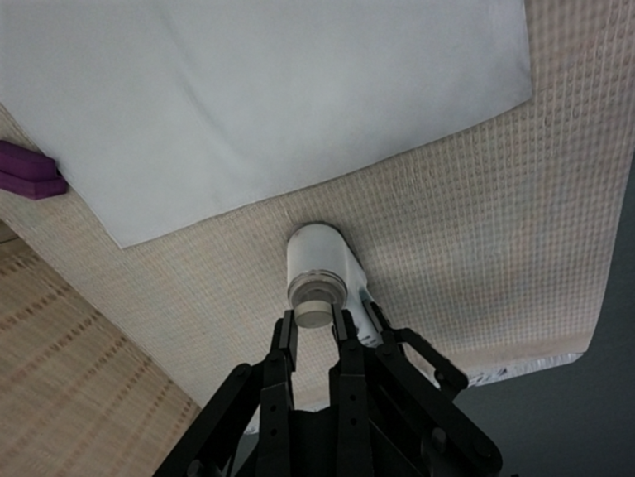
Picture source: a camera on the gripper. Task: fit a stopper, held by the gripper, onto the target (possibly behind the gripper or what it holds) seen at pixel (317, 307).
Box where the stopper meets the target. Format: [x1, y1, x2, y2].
[270, 250, 370, 350]
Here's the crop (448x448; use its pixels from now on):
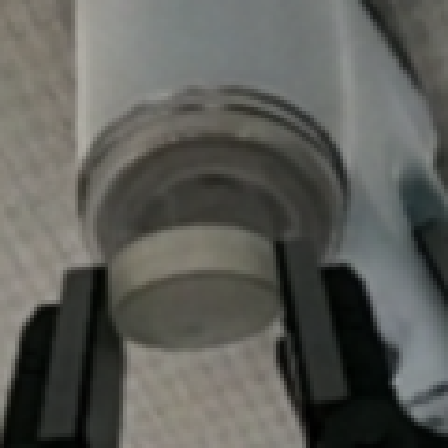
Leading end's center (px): x=194, y=269
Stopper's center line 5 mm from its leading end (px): x=196, y=296
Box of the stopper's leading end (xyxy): [108, 225, 278, 308]
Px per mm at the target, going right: 5.2
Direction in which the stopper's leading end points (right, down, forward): [-0.10, -0.69, 0.72]
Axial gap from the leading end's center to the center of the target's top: 12.6 mm
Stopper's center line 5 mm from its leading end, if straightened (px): x=193, y=290
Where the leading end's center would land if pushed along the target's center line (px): x=195, y=221

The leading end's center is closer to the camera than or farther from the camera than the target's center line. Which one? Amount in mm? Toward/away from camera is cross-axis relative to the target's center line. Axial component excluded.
8.3 mm closer

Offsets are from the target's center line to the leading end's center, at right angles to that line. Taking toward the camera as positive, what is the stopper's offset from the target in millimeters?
8.3 mm

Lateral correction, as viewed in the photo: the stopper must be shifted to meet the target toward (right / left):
Right

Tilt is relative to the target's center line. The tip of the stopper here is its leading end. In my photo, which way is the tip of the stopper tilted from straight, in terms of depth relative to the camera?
Toward the camera

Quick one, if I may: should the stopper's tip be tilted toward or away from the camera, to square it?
Away

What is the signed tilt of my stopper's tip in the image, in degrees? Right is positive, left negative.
-6°
